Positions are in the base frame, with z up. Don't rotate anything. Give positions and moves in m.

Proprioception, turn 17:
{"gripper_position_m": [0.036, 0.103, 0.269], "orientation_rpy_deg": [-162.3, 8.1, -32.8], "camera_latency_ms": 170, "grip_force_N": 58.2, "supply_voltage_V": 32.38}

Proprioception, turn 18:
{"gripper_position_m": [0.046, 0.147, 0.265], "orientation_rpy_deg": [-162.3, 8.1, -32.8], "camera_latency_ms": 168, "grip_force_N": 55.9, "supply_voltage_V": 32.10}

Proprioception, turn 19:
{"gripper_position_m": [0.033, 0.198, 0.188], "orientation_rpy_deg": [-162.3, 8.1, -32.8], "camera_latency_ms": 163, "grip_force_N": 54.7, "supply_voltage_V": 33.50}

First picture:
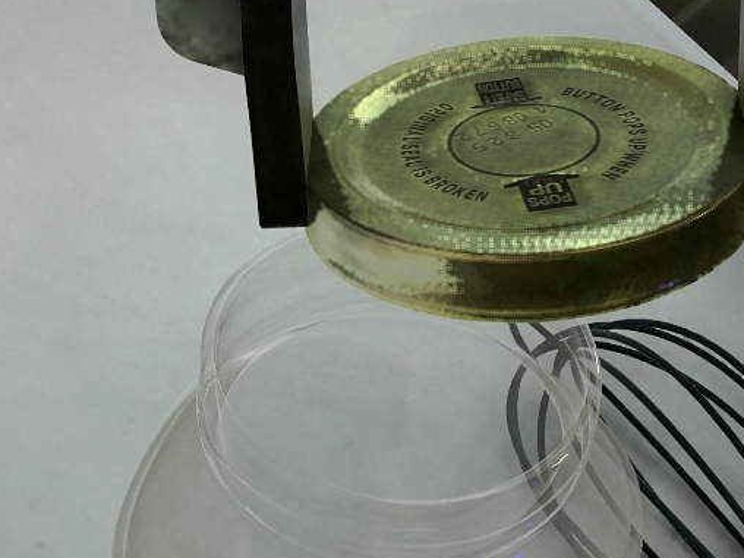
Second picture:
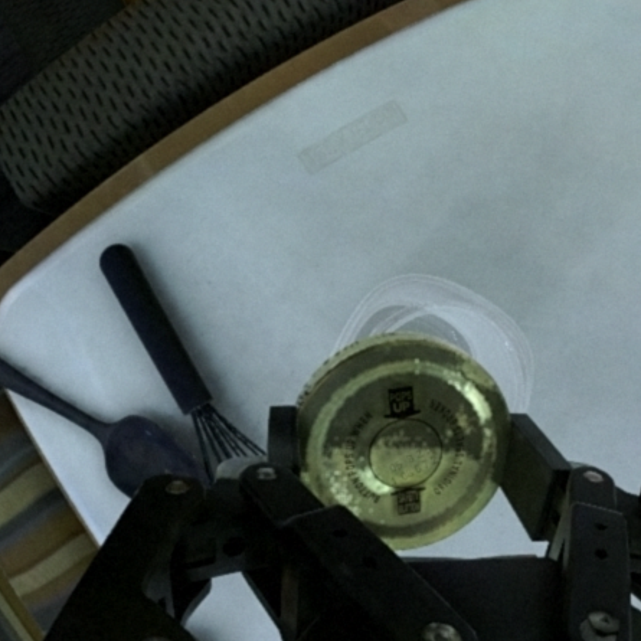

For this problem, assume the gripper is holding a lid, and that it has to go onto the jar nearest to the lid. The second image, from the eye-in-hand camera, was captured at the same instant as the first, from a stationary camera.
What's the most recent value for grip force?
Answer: 54.7 N

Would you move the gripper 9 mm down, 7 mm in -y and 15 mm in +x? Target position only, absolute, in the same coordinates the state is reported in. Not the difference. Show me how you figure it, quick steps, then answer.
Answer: Now at [0.033, 0.198, 0.188]
Move by [0.015, -0.007, -0.009]
x: 0.033 + 0.015 = 0.048
y: 0.198 - 0.007 = 0.191
z: 0.188 - 0.009 = 0.179
Answer: [0.048, 0.191, 0.179]

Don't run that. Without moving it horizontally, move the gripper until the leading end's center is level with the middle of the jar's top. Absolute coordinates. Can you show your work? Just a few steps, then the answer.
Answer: Now at [0.033, 0.198, 0.188]
Move by [0.000, 0.000, -0.019]
x: 0.033 + 0.000 = 0.033
y: 0.198 + 0.000 = 0.198
z: 0.188 - 0.019 = 0.169
Answer: [0.033, 0.198, 0.169]
